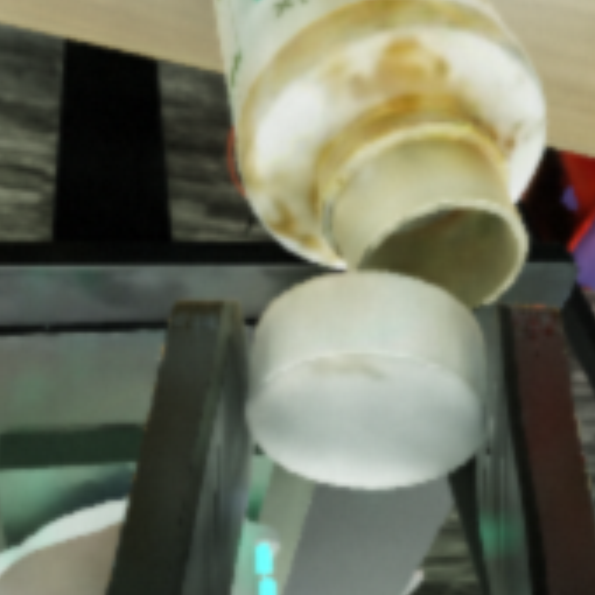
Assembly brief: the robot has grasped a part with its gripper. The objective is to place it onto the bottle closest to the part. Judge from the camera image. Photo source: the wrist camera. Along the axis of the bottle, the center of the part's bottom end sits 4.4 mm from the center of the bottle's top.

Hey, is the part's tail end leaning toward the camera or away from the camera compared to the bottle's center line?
toward
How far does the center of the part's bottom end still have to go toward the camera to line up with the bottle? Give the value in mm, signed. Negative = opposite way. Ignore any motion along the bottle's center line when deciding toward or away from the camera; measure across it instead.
4.2
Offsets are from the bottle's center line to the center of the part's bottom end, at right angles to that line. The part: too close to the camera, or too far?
Too far
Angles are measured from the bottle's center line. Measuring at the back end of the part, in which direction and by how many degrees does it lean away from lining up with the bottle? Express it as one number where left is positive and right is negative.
+14°
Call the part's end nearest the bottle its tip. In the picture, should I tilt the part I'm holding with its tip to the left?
Yes
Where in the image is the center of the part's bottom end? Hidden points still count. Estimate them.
(369, 348)
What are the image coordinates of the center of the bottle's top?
(442, 269)
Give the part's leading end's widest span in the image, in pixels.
229
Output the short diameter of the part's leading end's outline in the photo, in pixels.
145
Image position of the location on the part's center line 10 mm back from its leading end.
(366, 420)
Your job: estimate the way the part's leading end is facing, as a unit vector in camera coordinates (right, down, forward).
[0.03, -0.71, 0.70]
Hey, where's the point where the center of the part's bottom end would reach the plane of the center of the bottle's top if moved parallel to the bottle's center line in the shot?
(361, 320)
